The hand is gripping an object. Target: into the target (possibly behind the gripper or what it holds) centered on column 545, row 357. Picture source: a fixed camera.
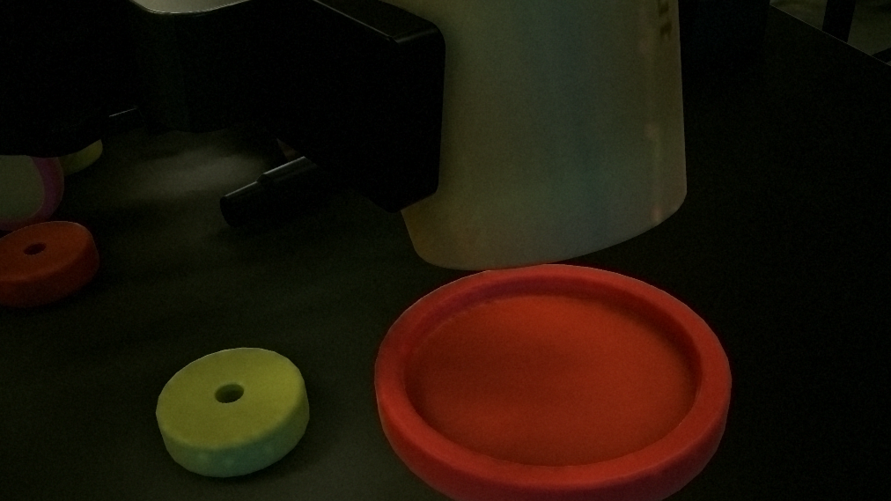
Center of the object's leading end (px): (545, 217)
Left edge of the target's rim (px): (400, 354)
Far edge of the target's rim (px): (546, 275)
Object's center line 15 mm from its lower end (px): (523, 112)
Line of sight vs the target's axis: 50.4°
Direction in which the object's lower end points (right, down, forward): [0.27, 0.89, 0.36]
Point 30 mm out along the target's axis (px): (547, 188)
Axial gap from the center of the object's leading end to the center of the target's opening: 25.4 mm
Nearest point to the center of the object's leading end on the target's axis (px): (547, 217)
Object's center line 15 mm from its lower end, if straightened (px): (546, 117)
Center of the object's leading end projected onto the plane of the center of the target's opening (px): (543, 357)

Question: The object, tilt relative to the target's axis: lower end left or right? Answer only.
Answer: Right

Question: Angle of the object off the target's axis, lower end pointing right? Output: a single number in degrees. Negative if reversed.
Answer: 11.4

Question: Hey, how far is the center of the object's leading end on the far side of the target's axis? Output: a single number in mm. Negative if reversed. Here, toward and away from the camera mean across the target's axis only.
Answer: 0.1

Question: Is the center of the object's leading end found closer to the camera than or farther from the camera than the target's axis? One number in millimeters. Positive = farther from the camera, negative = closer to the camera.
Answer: 0.1

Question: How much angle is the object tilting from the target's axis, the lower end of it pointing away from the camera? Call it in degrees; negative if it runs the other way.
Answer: -12.4

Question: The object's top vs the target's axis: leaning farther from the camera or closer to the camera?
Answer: Farther
